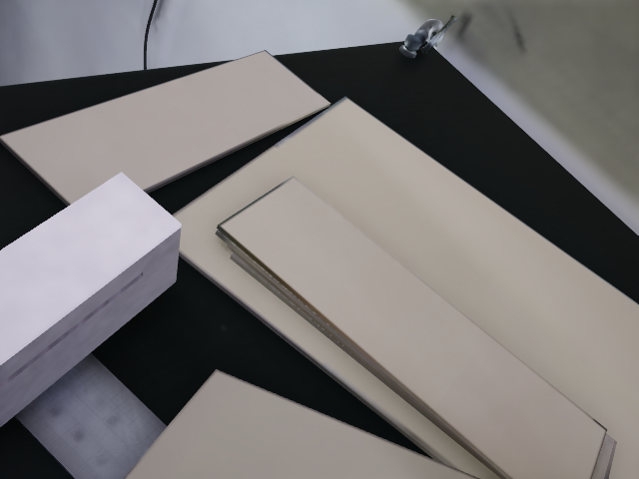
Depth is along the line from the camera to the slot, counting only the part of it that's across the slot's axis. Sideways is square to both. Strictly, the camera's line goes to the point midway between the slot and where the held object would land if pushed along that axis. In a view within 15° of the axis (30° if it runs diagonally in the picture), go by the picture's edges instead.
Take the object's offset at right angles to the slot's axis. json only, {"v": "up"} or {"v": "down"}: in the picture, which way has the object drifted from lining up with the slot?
{"v": "down"}
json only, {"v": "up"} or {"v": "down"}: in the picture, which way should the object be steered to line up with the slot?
{"v": "up"}
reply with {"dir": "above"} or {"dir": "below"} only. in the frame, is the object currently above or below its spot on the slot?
{"dir": "below"}
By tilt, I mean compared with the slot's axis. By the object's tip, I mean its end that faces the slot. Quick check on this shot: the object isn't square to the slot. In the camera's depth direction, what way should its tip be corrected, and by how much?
Toward the camera, 20°
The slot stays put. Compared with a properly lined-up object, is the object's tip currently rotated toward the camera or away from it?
The tip is rotated 20° away from the camera.
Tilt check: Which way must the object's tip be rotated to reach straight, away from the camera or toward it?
The tip must be rotated 20° toward the camera.
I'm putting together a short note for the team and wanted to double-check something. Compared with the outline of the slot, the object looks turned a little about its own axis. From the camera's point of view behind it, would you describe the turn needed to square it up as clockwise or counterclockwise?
Counterclockwise
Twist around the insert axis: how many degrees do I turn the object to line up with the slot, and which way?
11°, counterclockwise
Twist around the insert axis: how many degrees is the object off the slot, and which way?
11°, clockwise
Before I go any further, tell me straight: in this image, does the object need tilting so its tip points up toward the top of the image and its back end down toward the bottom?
Yes
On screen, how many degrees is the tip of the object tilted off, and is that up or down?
15°, down
